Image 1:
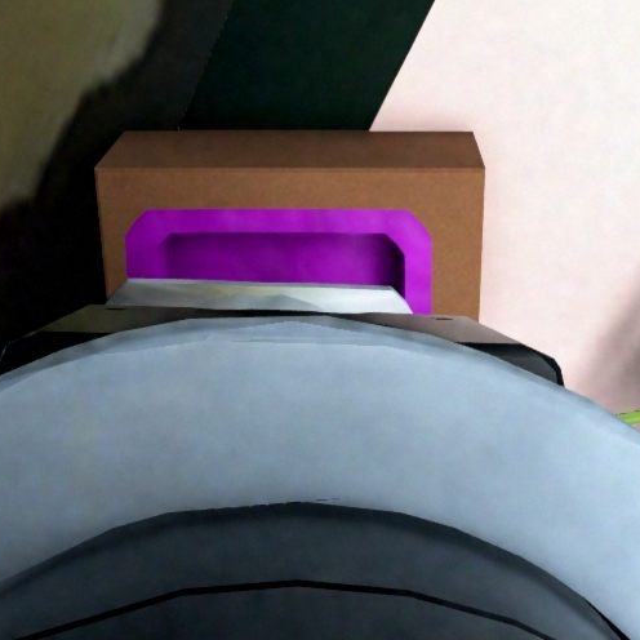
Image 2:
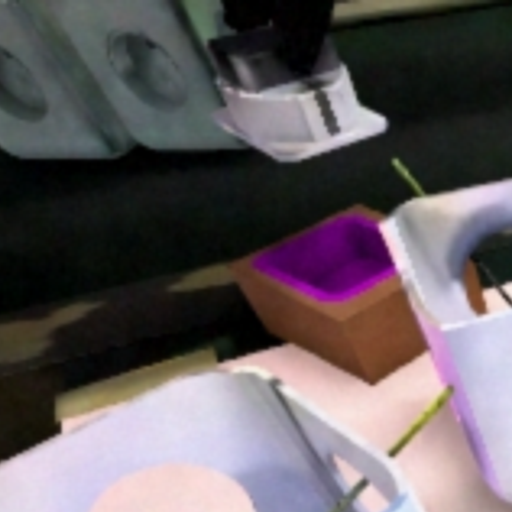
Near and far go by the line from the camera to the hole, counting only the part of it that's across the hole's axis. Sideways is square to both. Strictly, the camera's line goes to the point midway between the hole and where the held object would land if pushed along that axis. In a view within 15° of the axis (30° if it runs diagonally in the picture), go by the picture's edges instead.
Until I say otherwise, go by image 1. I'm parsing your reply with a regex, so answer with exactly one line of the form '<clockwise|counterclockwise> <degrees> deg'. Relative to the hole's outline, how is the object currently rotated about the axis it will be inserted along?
clockwise 4 deg
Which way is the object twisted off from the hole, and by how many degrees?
Clockwise, 4°
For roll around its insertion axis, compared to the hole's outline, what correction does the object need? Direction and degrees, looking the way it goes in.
Counterclockwise 4°
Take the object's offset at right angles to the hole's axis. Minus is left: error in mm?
-2 mm
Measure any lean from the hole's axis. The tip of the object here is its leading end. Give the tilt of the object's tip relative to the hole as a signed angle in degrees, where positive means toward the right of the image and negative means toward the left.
-4°
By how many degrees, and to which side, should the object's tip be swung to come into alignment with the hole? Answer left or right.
4 degrees, right
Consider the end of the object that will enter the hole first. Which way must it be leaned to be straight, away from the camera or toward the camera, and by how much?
Toward the camera, 2°
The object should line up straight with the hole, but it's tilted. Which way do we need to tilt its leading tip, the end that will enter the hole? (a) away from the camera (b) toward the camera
b
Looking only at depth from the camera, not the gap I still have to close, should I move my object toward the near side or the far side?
Toward the far side.
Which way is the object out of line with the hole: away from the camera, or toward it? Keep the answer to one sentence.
It is out of line toward the camera.
